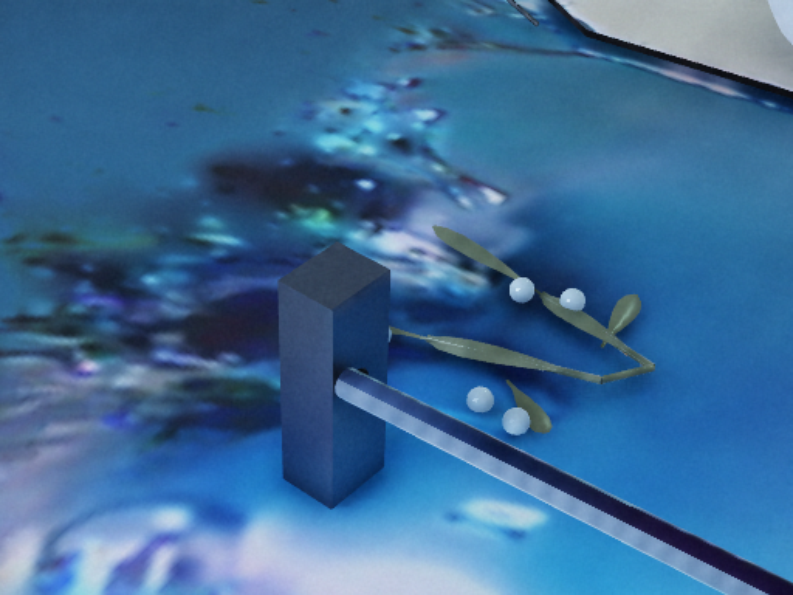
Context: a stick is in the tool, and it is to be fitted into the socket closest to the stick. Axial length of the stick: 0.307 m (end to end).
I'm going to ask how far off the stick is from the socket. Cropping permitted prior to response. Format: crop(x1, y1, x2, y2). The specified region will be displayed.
crop(280, 290, 440, 450)
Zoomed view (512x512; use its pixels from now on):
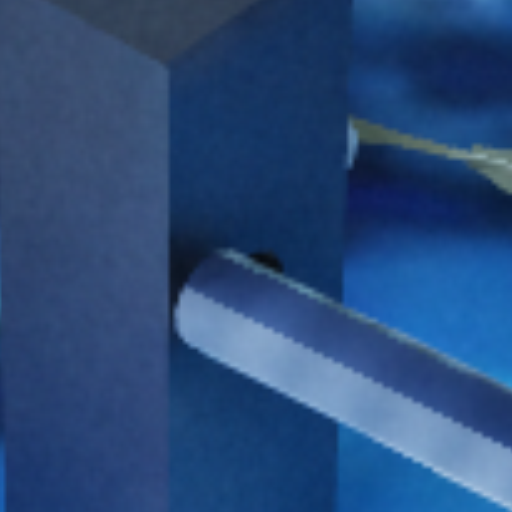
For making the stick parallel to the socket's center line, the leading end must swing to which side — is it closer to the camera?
Yes
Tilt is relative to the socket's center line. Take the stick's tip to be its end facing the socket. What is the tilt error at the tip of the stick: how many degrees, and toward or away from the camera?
4° away from the camera
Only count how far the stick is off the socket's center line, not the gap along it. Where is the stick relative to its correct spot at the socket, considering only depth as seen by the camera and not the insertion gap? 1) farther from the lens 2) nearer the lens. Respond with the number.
2
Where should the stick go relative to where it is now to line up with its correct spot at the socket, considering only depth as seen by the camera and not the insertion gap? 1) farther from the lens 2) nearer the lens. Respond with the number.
1
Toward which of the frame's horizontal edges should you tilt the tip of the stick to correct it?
Toward the top edge
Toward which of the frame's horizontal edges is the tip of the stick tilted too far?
Toward the bottom edge
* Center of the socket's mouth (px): (242,305)
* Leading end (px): (210,297)
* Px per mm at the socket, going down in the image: 9.8
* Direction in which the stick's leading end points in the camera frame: [-0.76, -0.34, 0.55]
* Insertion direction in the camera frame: [-0.77, -0.41, 0.49]
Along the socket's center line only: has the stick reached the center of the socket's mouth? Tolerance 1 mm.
Yes
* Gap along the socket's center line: 0.5 mm
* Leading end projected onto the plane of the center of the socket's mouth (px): (206,295)
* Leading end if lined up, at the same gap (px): (246,307)
